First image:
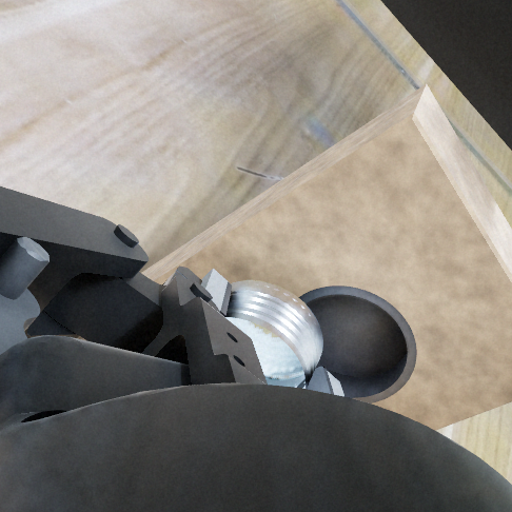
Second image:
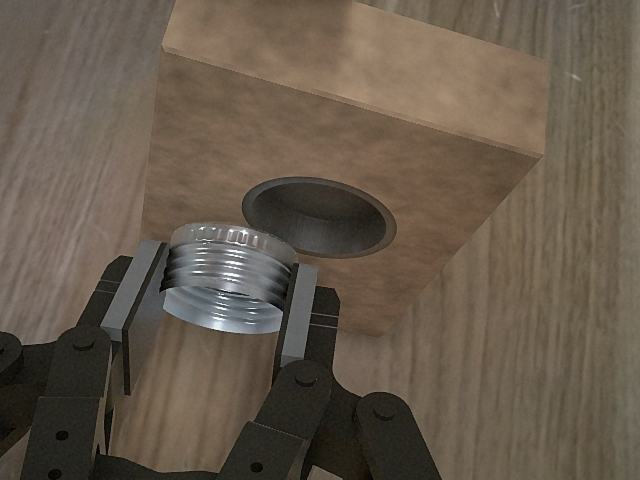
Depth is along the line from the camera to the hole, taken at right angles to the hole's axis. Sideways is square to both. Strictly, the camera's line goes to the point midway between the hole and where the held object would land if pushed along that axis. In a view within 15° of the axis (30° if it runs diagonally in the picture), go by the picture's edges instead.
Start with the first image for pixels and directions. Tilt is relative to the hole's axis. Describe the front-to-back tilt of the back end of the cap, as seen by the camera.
Leaning away from the camera
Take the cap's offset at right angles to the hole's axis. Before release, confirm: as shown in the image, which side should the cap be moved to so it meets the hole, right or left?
Right
